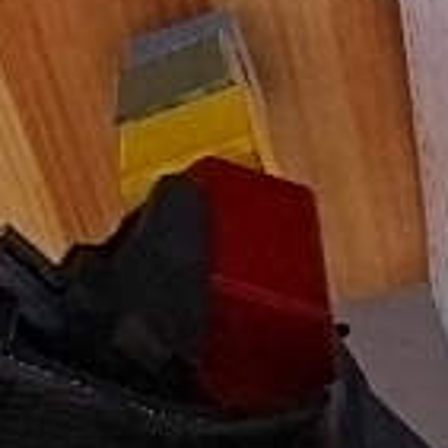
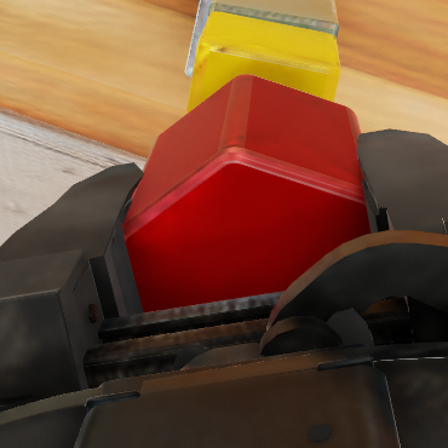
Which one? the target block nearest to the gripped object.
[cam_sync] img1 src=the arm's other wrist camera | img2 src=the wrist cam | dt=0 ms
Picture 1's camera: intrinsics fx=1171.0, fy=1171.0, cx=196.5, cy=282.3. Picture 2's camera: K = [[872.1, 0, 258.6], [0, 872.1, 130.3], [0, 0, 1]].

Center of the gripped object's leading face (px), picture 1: (225, 247)
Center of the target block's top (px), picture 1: (209, 219)
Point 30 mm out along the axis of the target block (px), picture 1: (216, 302)
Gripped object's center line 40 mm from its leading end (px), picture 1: (226, 377)
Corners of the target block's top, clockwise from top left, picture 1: (117, 188), (254, 139), (298, 250), (168, 293)
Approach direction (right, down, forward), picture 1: [-0.03, -0.56, 0.83]
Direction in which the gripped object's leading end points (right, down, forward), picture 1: [0.01, -0.57, 0.82]
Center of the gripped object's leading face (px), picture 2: (263, 180)
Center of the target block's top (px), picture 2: (255, 125)
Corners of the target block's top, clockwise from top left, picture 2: (198, 42), (341, 70), (308, 204), (174, 178)
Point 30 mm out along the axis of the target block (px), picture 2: (247, 188)
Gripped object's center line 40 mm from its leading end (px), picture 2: (257, 285)
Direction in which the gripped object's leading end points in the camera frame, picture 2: [0.03, -0.32, 0.95]
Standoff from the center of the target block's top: 17.5 mm
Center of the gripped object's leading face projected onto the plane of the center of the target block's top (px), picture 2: (266, 145)
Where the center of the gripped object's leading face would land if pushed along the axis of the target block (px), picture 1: (221, 202)

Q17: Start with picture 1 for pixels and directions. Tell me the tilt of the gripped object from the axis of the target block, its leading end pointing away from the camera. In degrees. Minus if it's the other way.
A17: 0

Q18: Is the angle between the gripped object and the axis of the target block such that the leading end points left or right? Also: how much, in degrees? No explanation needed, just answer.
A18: Right, 3°

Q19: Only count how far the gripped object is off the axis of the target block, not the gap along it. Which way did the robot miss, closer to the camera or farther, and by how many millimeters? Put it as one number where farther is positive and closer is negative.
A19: -3.9 mm

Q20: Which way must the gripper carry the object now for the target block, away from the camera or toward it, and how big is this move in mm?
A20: Away from the camera, 3.9 mm.

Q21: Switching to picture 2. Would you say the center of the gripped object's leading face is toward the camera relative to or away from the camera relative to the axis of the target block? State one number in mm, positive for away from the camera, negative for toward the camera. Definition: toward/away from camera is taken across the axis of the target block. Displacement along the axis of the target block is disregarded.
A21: 4.0

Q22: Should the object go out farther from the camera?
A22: No

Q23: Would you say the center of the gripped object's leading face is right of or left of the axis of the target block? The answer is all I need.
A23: Right

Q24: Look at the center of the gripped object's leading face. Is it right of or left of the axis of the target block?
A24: Right
